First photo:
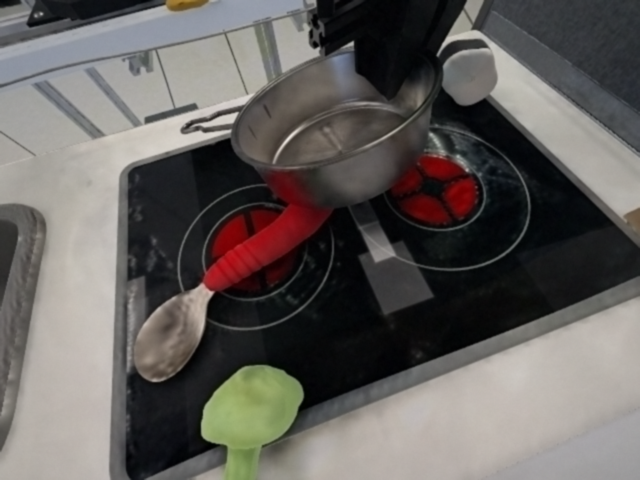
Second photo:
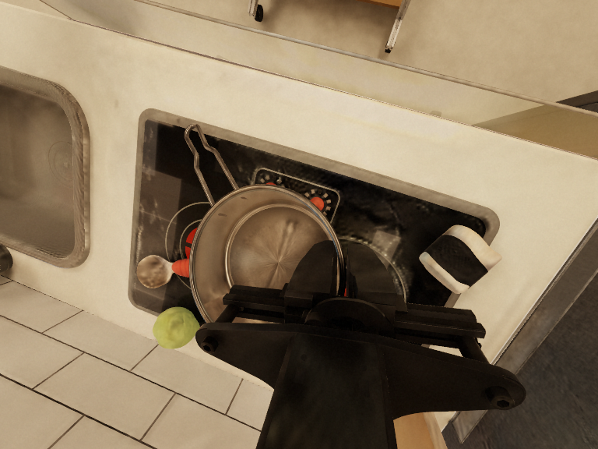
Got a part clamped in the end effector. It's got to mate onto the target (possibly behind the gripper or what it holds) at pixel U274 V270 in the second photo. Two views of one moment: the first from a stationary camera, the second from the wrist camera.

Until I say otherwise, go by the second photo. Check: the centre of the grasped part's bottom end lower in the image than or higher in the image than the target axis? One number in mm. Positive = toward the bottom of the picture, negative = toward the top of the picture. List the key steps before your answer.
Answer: Leading end at (278, 262), target at (274, 270)
Gap along the axis ≈ 24.3 mm
Pushed straight on, it lands at (286, 250)
Its miss has a component of 21.4 px toward the top of the picture
Scale that way ≈ 1.11 px/mm
Offset = 21.4 / 1.11 = 19.3 mm
Answer: -19.3

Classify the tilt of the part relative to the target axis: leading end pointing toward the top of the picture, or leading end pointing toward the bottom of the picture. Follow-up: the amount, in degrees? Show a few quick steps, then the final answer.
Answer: Leading end at (278, 262)
30 mm back along its center line: (260, 269)
If it were straight, that would be at (264, 283)
The difference has a component of 12.1 px toward the top of the picture
At about 1.57 px/mm, that's 12.1 / 1.57 = 7.7 mm
Its back end leans asin(7.7 / 30) = 15° that way, so its leading end points toward the bottom of the picture
Answer: 15 degrees down

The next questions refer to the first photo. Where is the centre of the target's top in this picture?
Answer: (344, 208)

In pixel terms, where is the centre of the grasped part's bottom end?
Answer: (340, 151)

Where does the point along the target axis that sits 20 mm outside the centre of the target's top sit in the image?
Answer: (345, 188)

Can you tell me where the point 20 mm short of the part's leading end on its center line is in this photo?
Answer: (331, 118)

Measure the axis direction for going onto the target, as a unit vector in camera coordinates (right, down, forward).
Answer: [0.07, 0.43, 0.90]

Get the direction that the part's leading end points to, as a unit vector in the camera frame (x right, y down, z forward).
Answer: [0.30, 0.54, 0.79]

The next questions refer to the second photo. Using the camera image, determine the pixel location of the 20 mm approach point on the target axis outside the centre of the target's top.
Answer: (266, 282)

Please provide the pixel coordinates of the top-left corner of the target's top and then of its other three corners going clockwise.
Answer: (145, 114), (494, 220), (386, 407), (132, 303)

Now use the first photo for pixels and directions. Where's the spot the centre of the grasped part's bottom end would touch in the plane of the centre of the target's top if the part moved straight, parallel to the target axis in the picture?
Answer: (340, 179)

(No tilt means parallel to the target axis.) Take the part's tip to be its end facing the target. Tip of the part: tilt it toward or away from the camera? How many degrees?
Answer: Away, 8°

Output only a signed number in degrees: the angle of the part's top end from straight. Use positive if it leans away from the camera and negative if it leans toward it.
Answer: 8

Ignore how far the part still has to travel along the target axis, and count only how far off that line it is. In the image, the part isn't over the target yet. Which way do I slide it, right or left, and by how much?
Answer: Right, 3.0 mm
